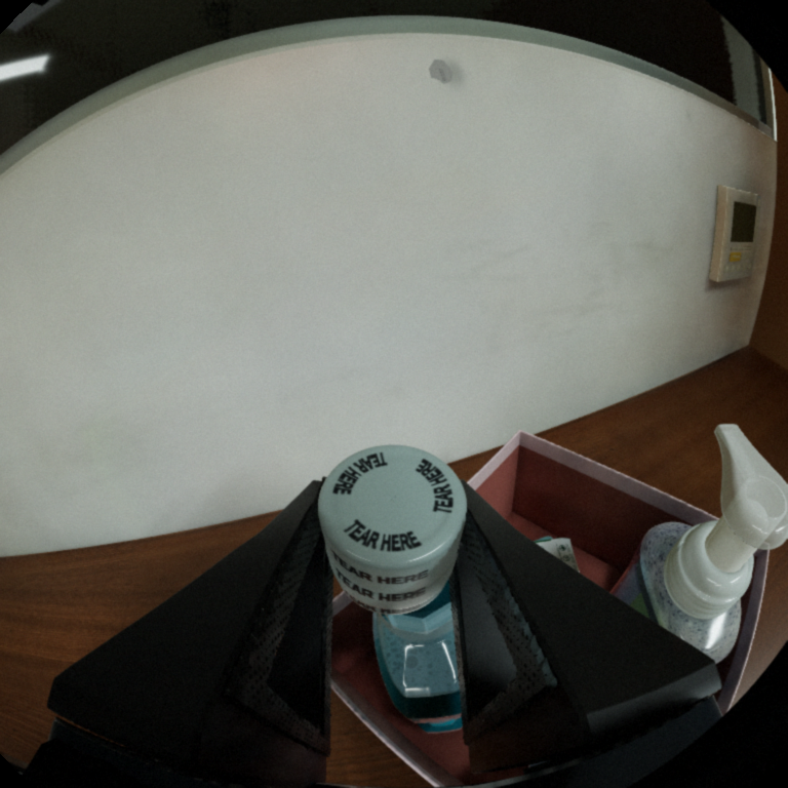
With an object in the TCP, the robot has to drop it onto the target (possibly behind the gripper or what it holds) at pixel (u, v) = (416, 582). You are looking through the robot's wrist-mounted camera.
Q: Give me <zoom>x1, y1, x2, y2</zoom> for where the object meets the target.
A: <zoom>300, 470, 510, 680</zoom>
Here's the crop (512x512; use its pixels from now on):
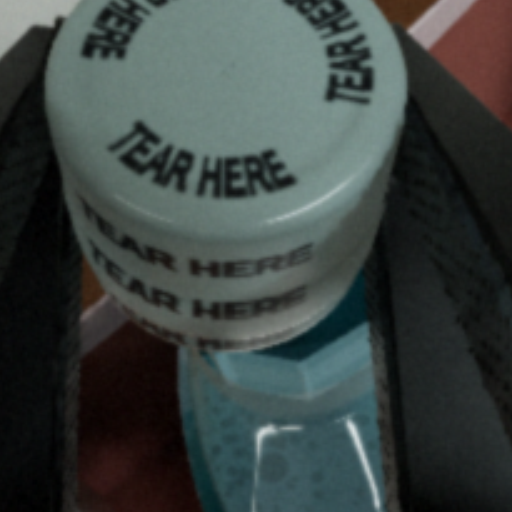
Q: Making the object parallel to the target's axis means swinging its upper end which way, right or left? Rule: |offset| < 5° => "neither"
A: Left
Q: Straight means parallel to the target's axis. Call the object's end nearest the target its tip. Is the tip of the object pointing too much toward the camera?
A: No
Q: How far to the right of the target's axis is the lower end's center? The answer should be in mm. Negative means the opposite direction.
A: -5
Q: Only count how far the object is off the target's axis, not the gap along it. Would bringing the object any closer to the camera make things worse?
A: No
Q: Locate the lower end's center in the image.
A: [226, 223]
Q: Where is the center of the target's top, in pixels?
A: [284, 274]
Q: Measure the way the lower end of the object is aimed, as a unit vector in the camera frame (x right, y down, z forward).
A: [0.00, 0.77, 0.64]
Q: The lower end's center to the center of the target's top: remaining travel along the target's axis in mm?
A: 10 mm
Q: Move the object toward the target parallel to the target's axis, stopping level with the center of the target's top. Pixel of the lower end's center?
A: [238, 263]
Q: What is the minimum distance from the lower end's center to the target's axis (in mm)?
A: 6
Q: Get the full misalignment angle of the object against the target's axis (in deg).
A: 10
